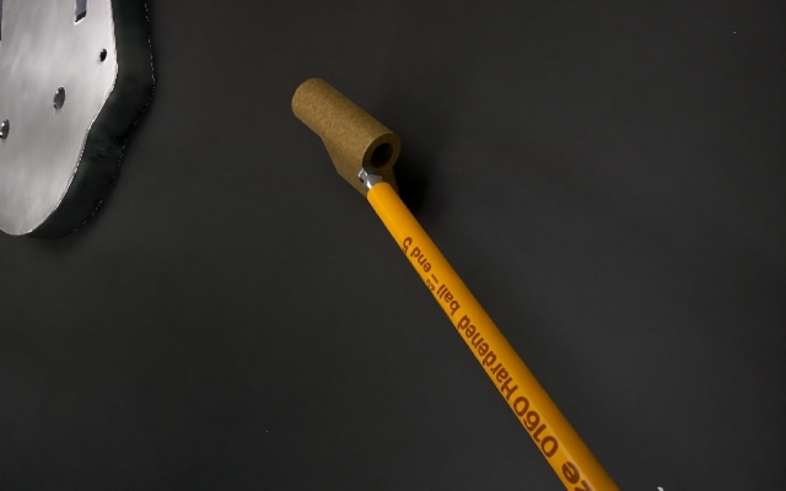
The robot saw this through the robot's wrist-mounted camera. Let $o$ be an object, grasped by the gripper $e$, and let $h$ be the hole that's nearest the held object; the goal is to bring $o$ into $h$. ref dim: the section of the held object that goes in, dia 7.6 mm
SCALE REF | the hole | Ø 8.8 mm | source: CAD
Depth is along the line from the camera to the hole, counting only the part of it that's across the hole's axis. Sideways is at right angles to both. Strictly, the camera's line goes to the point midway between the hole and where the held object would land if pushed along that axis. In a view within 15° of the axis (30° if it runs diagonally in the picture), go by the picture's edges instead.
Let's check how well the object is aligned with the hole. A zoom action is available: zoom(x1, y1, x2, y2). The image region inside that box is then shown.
zoom(300, 90, 450, 240)
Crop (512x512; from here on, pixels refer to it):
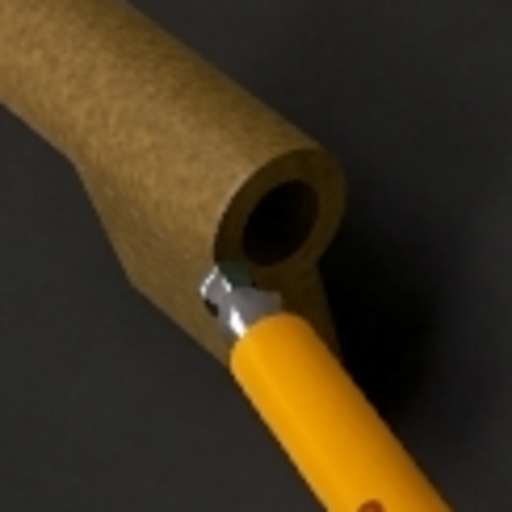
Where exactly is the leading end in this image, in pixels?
(219, 277)
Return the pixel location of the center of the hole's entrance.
(280, 223)
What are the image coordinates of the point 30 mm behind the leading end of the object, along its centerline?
(370, 484)
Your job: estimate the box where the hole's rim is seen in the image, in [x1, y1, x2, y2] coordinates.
[241, 180, 319, 266]
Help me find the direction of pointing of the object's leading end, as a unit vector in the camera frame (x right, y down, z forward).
[-0.42, -0.61, 0.67]
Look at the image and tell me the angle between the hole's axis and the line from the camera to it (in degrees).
51°
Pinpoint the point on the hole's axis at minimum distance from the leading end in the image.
(301, 239)
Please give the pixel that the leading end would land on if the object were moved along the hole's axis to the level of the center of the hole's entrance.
(198, 260)
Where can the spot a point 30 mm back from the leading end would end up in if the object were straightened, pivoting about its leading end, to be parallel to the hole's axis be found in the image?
(445, 466)
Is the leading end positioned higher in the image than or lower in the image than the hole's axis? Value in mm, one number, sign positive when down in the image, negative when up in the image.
7.1
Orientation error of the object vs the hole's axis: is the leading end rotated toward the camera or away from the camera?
Away
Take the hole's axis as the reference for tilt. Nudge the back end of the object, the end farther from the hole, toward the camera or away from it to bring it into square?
Away from it
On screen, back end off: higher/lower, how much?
Lower, 9°
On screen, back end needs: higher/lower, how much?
Higher, 9°
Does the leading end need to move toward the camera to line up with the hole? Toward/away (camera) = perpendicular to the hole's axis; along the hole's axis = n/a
No
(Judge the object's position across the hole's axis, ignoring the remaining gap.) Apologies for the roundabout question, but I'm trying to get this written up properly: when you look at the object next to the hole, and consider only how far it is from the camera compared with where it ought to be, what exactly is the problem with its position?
It's too close to the camera
